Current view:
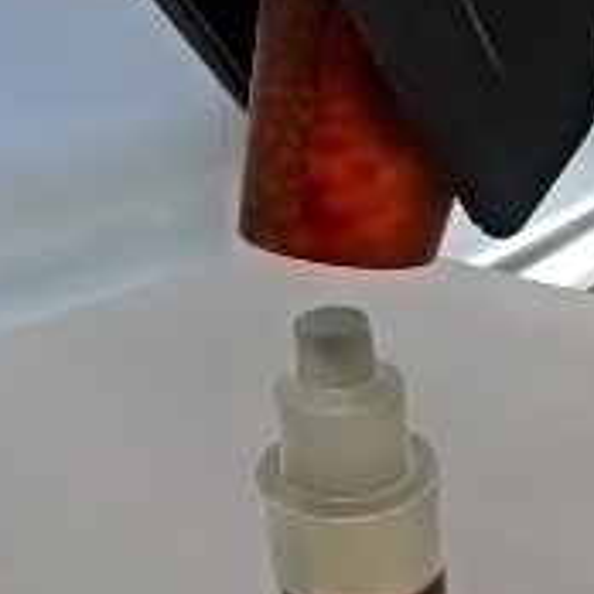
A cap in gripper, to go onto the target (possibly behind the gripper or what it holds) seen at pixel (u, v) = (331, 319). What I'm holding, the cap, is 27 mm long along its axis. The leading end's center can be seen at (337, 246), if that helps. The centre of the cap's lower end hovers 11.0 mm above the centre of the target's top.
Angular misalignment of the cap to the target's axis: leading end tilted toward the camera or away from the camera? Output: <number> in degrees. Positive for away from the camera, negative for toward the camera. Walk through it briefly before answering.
If it were straight, the cap would be seen about 70° from end-on
It's seen about 80° from end-on
Its rear end leans 80 - 70 = 10° away from the camera, so its leading end points toward the camera
Answer: -10
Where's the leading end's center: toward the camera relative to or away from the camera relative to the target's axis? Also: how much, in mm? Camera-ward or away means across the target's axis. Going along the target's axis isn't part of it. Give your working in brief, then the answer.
Leading end at (337, 246), target at (331, 319)
Gap along the axis ≈ 11.0 mm
Pushed straight on, it lands at (345, 381)
Its miss has a component of 61.9 px toward the camera
Scale that way ≈ 5.39 px/mm
Offset = 61.9 / 5.39 = 11.5 mm
Answer: Toward, 11.5 mm
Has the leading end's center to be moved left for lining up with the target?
Yes
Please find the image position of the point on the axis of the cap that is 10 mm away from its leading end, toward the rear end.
(356, 109)
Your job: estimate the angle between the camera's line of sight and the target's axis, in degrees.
65°
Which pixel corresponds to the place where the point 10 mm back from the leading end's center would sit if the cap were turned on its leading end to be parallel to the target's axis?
(329, 111)
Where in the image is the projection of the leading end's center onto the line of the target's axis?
(324, 200)
